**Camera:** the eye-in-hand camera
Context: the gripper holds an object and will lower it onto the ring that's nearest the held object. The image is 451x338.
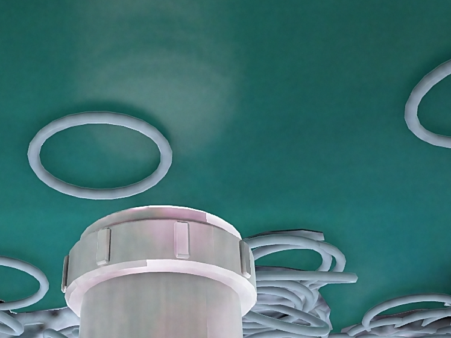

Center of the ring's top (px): (100, 162)
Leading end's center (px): (160, 242)
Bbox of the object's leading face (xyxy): [79, 202, 241, 275]
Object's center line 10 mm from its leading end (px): (160, 301)
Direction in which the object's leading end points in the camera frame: [0.00, -0.80, 0.60]
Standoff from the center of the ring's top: 12.0 mm
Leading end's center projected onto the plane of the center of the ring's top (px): (158, 181)
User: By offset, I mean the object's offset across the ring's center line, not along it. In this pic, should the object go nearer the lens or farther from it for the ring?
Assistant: Nearer
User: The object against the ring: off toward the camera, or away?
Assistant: away
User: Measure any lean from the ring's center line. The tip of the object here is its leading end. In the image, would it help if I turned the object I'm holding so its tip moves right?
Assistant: No
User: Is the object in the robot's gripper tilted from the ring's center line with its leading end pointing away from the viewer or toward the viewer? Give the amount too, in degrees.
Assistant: Toward, 3°
